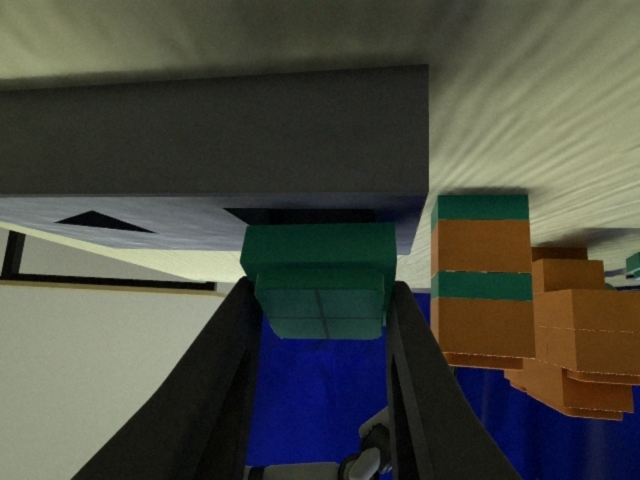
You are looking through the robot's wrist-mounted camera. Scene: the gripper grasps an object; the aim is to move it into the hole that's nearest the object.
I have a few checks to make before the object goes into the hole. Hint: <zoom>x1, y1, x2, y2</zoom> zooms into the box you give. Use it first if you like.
<zoom>160, 70, 510, 420</zoom>
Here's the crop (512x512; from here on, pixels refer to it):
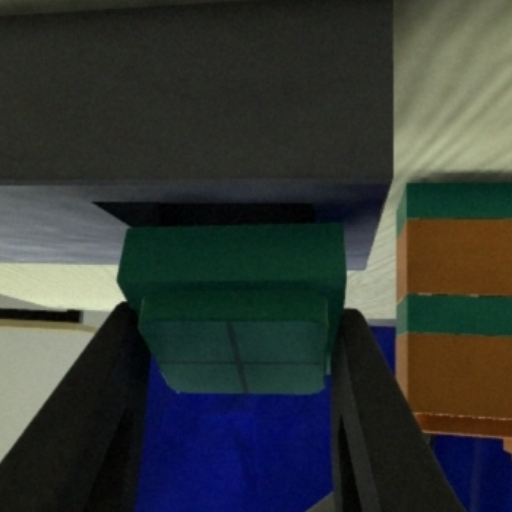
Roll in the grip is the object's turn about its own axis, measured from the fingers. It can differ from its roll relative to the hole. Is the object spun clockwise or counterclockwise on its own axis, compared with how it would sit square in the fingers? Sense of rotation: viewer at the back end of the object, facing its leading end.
Counterclockwise
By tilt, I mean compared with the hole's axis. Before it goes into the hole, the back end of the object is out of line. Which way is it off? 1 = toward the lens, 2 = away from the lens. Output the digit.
1
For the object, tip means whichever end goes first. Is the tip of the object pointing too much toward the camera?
No
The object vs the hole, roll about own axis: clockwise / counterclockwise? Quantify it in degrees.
Clockwise, 2.5°
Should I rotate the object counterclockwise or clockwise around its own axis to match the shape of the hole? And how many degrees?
Counterclockwise, 2.5°
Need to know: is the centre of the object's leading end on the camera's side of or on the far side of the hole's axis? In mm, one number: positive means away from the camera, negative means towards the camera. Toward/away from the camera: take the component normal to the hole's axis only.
0.5
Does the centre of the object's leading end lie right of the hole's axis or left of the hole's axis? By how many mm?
Right, 4.3 mm
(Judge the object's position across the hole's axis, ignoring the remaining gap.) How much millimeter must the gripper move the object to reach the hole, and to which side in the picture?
4.3 mm to the left
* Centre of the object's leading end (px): (243, 282)
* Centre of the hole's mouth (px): (220, 227)
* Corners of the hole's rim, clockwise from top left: (90, 201), (312, 202), (319, 246), (157, 244)
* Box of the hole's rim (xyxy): [90, 201, 319, 246]
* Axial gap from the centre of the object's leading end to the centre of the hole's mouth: 9.2 mm
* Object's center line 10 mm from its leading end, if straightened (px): (240, 343)
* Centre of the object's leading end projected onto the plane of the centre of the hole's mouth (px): (245, 229)
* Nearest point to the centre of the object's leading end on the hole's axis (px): (217, 281)
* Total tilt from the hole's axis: 25.0°
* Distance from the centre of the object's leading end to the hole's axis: 4.3 mm
